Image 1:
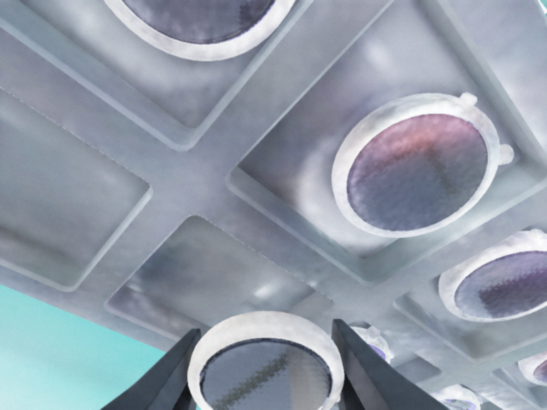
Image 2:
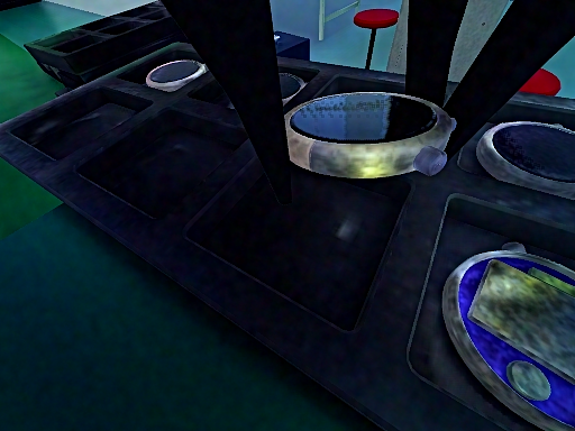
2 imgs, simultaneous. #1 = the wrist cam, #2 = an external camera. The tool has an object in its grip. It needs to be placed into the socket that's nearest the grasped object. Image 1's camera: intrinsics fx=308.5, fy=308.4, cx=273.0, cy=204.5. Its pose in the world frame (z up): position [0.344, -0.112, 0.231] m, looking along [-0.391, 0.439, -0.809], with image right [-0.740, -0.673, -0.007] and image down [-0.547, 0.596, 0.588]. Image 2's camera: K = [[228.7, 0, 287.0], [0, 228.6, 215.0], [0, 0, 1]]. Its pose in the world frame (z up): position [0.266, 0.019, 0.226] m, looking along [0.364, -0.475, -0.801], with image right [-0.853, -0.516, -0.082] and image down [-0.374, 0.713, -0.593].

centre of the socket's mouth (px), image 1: (220, 306)
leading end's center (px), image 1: (266, 363)
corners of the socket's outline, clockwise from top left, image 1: (192, 211), (341, 306), (237, 366), (100, 307)
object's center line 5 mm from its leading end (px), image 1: (266, 378)
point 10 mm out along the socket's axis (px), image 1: (215, 331)
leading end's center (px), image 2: (355, 141)
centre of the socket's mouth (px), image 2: (301, 206)
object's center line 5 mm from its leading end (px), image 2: (357, 125)
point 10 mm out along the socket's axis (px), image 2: (300, 187)
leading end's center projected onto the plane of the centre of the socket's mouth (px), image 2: (346, 191)
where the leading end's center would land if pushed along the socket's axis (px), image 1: (267, 302)

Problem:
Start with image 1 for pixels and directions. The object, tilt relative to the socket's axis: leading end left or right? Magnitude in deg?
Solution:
0 deg

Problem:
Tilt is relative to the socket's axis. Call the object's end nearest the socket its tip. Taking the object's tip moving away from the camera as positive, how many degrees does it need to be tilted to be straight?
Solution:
-12°

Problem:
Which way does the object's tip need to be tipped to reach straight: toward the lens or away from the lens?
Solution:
Toward the lens, by 12°.

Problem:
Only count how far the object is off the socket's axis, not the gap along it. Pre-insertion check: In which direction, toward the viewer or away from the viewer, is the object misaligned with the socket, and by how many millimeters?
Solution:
Toward the viewer, 4.6 mm

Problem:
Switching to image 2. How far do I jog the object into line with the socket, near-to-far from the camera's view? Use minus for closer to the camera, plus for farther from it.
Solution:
-8.4 mm

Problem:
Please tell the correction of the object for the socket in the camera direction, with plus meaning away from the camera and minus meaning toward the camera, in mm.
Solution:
-8.4 mm
